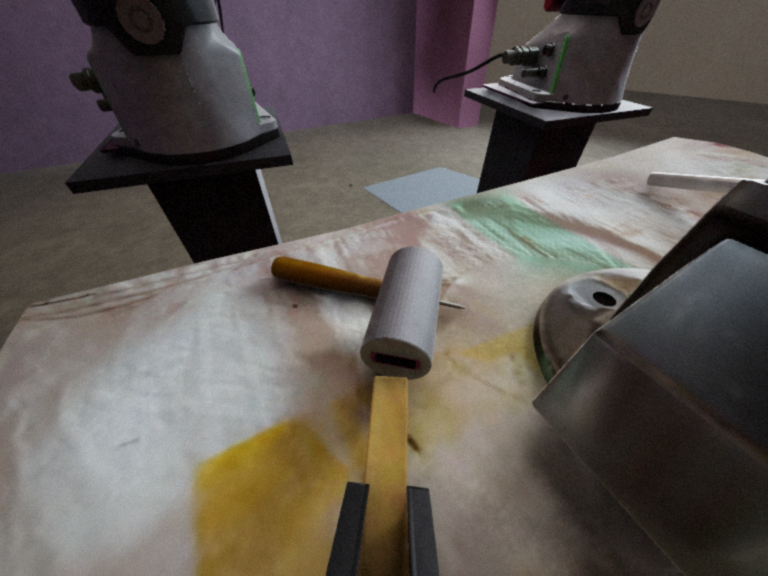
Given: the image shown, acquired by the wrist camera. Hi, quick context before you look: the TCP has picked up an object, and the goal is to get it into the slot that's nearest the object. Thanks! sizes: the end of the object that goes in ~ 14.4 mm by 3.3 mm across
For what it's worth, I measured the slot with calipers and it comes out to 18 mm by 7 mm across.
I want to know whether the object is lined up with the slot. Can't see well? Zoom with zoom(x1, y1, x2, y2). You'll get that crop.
zoom(290, 330, 520, 560)
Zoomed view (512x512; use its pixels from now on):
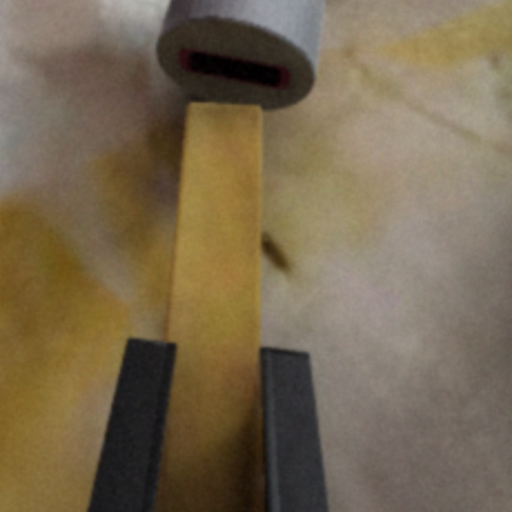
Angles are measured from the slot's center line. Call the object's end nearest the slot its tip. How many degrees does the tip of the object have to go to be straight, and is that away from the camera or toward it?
8.0°, away from the camera
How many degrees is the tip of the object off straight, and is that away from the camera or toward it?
8.0°, toward the camera
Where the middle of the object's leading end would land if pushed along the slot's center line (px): (233, 63)
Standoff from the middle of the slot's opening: 8.6 mm
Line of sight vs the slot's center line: 59.2 degrees
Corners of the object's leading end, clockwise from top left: (187, 98), (262, 104), (260, 110), (187, 105)
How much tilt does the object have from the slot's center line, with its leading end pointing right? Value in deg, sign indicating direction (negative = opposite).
-9.4
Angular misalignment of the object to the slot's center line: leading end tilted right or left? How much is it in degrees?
Left, 9.4 degrees
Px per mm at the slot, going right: 5.2
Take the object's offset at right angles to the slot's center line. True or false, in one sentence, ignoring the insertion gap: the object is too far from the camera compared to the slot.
False, it is not too far from the camera.
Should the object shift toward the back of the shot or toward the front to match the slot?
Toward the back
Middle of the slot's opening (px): (233, 69)
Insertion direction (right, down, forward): [0.22, -0.69, 0.69]
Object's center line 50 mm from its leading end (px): (205, 470)
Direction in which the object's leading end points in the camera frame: [0.07, -0.80, 0.59]
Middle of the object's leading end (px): (224, 104)
